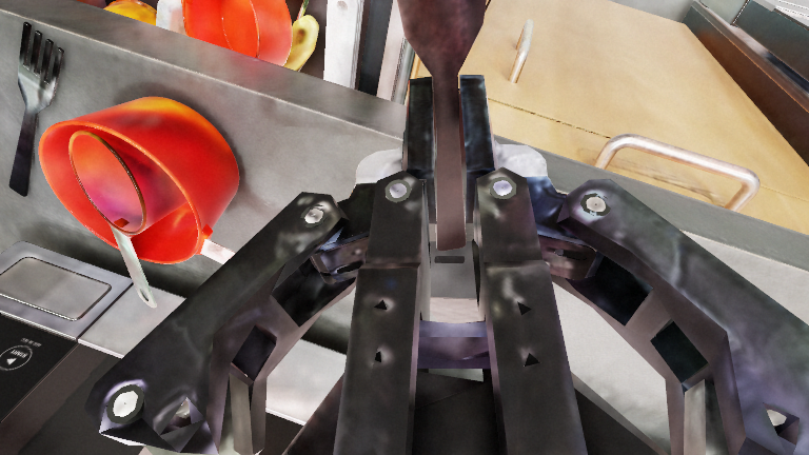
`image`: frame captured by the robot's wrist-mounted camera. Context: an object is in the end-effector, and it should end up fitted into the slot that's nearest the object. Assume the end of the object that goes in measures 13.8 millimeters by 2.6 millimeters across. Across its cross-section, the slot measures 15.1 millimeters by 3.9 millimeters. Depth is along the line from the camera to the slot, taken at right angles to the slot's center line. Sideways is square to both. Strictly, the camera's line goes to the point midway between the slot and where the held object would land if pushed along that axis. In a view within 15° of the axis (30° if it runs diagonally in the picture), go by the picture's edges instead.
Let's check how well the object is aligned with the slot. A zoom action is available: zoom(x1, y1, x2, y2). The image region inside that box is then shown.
zoom(390, 180, 500, 290)
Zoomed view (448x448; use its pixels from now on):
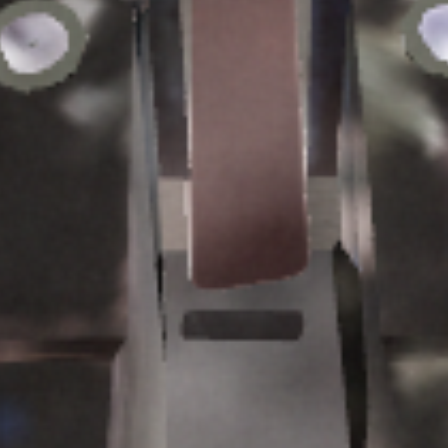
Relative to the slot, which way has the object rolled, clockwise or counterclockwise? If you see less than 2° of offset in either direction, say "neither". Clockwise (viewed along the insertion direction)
Counterclockwise
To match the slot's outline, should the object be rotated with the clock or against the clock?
with
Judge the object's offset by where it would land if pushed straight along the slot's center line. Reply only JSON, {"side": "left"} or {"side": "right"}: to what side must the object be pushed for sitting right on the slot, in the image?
{"side": "left"}
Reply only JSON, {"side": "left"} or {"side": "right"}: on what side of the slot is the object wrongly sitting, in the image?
{"side": "right"}
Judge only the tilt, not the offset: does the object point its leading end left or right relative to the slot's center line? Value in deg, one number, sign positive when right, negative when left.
-11
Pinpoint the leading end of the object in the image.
(249, 278)
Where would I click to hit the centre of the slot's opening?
(241, 325)
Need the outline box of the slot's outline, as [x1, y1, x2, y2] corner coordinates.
[179, 309, 305, 341]
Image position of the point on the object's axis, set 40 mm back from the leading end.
(241, 71)
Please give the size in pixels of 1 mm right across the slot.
8.3
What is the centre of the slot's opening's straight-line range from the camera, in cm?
21.6 cm
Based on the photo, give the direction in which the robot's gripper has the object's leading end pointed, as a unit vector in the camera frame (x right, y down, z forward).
[0.11, 0.53, 0.84]
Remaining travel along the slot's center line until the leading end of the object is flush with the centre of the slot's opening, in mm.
11.1 mm
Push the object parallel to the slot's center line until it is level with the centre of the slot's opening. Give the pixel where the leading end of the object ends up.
(269, 320)
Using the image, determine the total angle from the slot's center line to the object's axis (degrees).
12°
